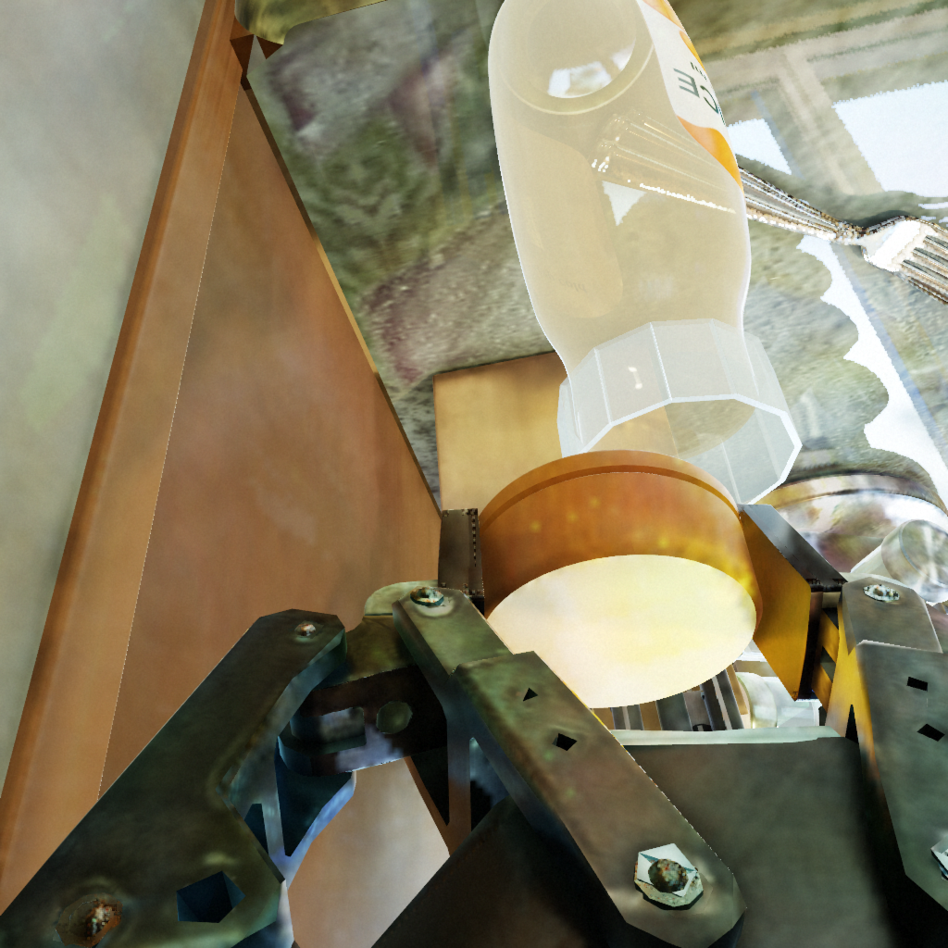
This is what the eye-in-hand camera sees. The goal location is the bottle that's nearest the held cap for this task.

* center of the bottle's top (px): (681, 471)
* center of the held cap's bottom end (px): (602, 541)
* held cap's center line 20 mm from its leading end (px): (616, 622)
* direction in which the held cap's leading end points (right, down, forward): [-0.02, -0.70, 0.72]
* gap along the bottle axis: 1.24 cm
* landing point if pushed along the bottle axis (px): (593, 491)
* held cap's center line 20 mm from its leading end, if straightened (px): (619, 631)
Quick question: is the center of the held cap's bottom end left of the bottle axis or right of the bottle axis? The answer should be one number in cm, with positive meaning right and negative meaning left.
-1.87
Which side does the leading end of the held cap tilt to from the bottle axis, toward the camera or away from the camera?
away
